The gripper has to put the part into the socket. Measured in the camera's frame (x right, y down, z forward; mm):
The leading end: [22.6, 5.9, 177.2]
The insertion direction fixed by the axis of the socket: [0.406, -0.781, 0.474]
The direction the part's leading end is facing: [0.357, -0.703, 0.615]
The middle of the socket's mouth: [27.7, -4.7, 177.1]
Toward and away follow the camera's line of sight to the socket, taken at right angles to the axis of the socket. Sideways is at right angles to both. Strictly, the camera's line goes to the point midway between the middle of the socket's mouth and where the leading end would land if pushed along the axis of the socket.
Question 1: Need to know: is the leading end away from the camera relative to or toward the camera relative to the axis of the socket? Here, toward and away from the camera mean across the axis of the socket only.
away
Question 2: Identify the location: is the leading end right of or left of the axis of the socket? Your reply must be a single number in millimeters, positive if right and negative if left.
-0.5
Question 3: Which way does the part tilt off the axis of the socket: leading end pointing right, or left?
left
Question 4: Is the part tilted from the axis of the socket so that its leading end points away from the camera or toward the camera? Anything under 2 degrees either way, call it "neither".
away
